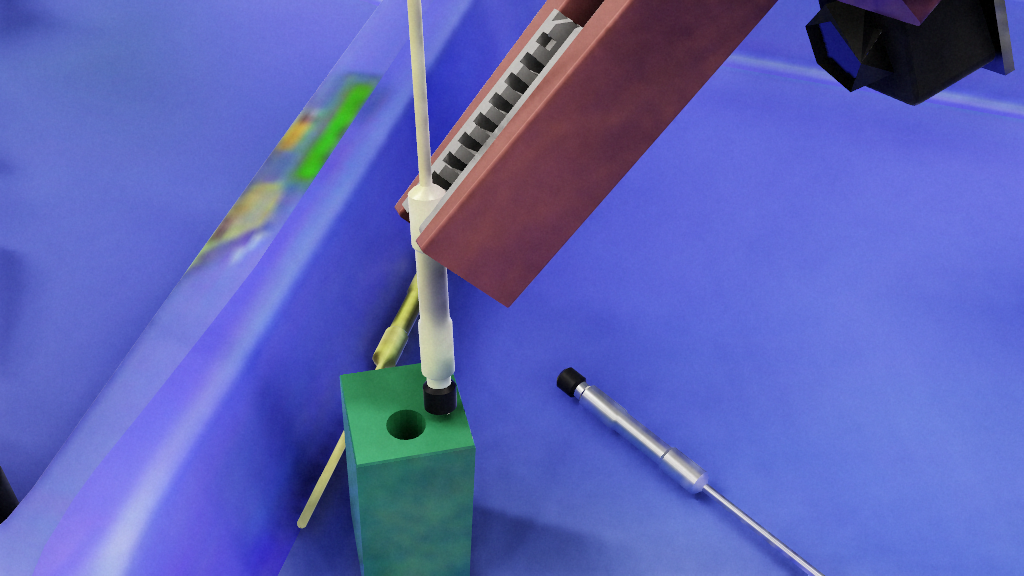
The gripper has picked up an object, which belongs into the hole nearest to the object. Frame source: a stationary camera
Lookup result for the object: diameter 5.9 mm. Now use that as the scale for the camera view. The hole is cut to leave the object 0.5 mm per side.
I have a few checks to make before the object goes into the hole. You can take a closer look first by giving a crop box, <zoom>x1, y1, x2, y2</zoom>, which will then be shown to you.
<zoom>360, 260, 610, 510</zoom>
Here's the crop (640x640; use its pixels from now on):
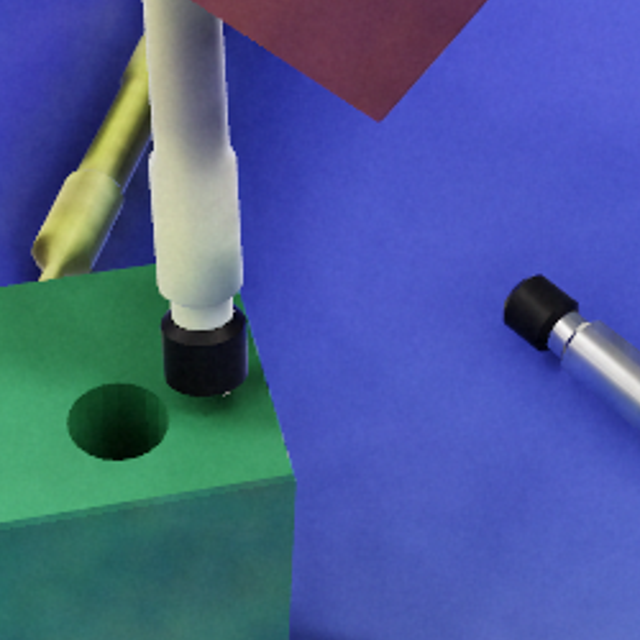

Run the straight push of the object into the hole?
No. Tilt the object's rear end 3.3 deg right and 13.7 deg toward the camera, pivoting on its bottom. Shift the object 6.2 mm left and 2.6 mm toward the camera. Then push it straight in.
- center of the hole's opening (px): [118, 421]
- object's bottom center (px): [206, 380]
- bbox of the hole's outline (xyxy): [66, 383, 169, 460]
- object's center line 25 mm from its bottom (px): [186, 64]
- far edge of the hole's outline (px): [118, 382]
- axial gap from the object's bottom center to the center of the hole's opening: 1.1 mm
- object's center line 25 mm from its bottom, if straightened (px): [210, 116]
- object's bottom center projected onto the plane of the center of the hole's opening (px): [206, 391]
